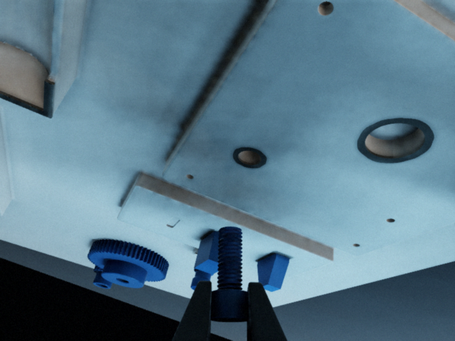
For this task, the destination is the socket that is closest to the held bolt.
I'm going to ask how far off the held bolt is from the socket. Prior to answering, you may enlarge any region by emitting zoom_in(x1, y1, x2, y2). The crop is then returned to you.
zoom_in(60, 80, 320, 340)
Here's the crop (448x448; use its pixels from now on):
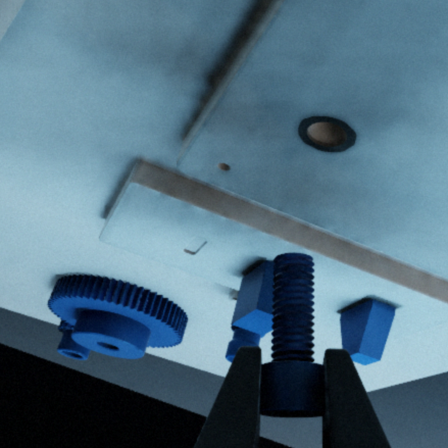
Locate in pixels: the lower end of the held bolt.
(293, 259)
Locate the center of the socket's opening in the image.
(326, 134)
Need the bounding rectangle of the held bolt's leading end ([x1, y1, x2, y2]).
[273, 252, 314, 265]
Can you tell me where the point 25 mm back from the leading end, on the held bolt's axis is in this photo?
(292, 396)
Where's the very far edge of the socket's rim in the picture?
(324, 146)
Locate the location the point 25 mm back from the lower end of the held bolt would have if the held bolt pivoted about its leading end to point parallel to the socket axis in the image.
(267, 391)
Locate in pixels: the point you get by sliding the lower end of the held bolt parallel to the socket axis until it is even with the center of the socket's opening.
(317, 138)
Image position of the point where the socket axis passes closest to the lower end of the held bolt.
(304, 256)
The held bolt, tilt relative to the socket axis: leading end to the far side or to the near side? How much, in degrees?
near side, 5°
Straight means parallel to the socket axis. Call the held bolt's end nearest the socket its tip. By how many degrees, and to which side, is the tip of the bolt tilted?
10° to the left
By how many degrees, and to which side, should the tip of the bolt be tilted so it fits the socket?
10° to the right
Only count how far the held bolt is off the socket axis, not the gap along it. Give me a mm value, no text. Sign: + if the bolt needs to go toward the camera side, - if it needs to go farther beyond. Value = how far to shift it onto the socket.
2.2
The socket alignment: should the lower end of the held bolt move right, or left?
right
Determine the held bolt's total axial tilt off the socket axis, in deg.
11°
